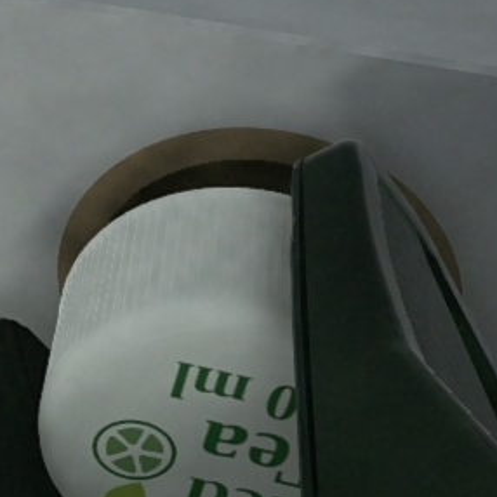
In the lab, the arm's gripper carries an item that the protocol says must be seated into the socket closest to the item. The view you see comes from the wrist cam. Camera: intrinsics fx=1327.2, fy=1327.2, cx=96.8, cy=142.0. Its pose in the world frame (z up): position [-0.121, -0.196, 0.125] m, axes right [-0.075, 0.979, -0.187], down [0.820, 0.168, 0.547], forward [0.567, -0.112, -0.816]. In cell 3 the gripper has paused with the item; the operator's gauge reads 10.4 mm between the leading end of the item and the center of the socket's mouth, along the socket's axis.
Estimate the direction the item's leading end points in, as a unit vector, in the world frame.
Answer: [0.02, -0.06, -1.00]

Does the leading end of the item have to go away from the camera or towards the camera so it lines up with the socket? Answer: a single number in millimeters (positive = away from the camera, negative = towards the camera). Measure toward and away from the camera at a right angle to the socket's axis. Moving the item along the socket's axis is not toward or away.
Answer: 4.7

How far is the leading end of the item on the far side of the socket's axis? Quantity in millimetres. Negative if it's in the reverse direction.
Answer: -4.7

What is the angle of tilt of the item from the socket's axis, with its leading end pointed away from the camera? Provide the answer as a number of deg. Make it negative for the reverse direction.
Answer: 1

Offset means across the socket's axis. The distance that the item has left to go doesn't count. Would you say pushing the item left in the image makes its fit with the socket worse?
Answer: Yes

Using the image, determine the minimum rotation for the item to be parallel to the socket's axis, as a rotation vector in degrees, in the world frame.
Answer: [3, 1, 0]

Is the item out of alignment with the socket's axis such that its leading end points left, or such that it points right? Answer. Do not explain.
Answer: left

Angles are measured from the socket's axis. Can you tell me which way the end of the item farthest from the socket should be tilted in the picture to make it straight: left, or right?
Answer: Left

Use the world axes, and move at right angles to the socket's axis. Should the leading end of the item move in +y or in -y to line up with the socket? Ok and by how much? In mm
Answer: +y, 1.4 mm

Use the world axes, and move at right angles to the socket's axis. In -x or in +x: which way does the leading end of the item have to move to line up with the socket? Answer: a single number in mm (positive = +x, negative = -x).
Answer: 4.6

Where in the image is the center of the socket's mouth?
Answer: [253, 296]

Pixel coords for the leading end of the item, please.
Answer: [234, 330]

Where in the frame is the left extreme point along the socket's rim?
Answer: [91, 270]

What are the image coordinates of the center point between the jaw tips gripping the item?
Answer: [243, 364]

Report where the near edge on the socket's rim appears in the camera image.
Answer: [274, 161]

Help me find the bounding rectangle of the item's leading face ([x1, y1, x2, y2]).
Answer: [61, 186, 414, 456]

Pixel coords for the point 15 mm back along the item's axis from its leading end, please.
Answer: [226, 458]

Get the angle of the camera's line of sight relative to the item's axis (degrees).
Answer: 41°

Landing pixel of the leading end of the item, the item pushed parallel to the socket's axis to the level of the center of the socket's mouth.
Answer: [245, 256]

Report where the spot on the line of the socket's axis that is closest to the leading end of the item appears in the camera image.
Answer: [243, 372]
